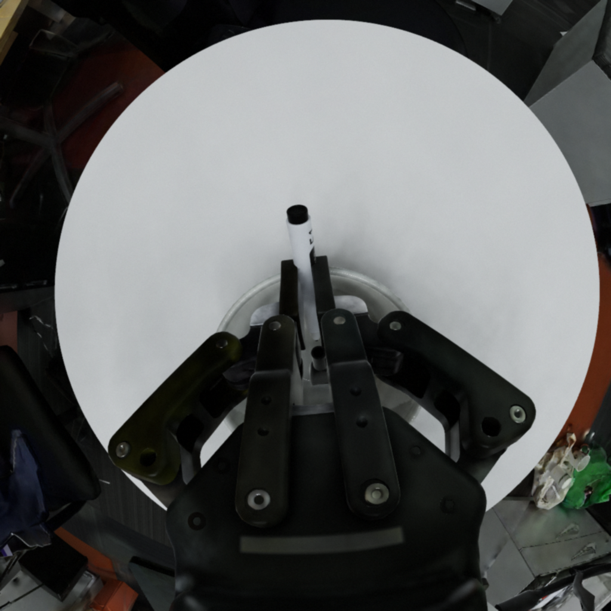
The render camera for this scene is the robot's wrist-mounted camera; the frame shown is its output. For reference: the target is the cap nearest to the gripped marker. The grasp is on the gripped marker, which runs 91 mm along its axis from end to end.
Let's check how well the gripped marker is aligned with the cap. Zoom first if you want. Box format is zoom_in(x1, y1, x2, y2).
zoom_in(280, 290, 380, 390)
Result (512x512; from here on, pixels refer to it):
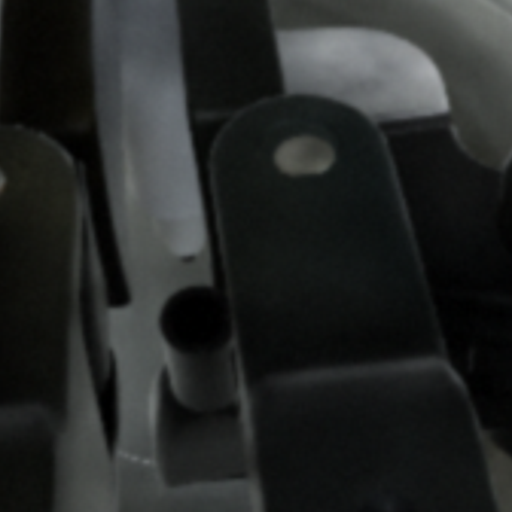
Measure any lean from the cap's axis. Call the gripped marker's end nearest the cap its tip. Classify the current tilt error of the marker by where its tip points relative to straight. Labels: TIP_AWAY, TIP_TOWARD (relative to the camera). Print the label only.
TIP_TOWARD
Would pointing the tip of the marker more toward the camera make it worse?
Yes
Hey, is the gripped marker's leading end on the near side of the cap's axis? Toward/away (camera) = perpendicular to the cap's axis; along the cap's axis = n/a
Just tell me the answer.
yes
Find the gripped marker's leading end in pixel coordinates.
(188, 261)
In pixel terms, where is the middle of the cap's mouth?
(198, 318)
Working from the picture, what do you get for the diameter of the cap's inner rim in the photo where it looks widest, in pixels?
58 px
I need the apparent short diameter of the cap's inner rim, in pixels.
51 px
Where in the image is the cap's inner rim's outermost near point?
(202, 344)
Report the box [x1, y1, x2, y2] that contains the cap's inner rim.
[169, 293, 227, 344]
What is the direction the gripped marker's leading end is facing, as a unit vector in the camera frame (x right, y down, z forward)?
[0.11, 0.64, 0.76]
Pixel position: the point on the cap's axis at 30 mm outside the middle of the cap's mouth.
(178, 195)
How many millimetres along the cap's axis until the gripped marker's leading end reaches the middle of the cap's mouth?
18.0 mm
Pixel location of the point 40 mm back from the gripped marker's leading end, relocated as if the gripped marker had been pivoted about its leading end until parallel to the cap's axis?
(156, 56)
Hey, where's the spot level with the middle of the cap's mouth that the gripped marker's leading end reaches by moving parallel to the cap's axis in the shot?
(199, 330)
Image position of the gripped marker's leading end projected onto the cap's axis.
(187, 248)
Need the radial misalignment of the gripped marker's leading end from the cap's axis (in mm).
1.7 mm
